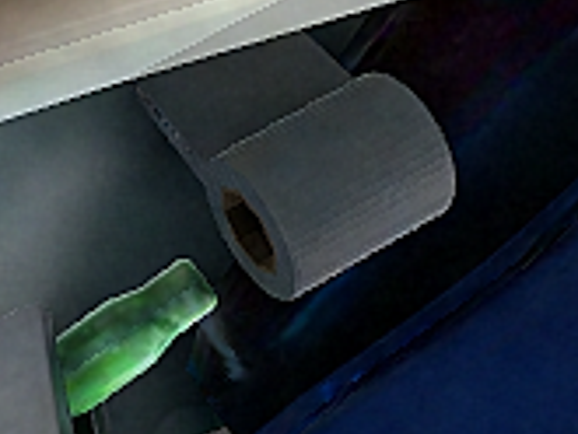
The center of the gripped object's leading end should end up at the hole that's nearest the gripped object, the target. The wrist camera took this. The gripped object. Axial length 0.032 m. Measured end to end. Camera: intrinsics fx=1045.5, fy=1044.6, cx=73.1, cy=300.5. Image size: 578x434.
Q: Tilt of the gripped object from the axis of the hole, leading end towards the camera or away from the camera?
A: Towards

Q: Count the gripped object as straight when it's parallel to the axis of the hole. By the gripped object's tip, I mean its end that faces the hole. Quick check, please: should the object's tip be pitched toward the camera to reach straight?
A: No

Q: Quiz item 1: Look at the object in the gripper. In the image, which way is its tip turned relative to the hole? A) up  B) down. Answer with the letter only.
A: A

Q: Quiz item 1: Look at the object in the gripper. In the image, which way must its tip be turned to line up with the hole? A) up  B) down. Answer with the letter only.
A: B

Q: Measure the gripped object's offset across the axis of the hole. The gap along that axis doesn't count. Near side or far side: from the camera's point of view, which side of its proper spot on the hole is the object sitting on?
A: Far side

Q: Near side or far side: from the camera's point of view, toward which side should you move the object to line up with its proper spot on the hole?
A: Near side

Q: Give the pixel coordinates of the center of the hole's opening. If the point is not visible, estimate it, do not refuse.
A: [248, 230]

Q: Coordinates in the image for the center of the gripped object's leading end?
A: [202, 279]

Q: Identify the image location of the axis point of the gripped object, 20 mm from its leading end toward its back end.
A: [88, 362]

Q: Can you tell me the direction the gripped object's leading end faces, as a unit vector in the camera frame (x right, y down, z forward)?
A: [0.81, -0.59, -0.02]

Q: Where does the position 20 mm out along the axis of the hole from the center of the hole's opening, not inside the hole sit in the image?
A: [120, 302]

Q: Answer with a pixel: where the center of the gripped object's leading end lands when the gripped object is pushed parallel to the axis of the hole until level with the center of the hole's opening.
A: [240, 258]

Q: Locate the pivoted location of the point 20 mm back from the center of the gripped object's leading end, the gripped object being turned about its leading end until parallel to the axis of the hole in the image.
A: [80, 348]
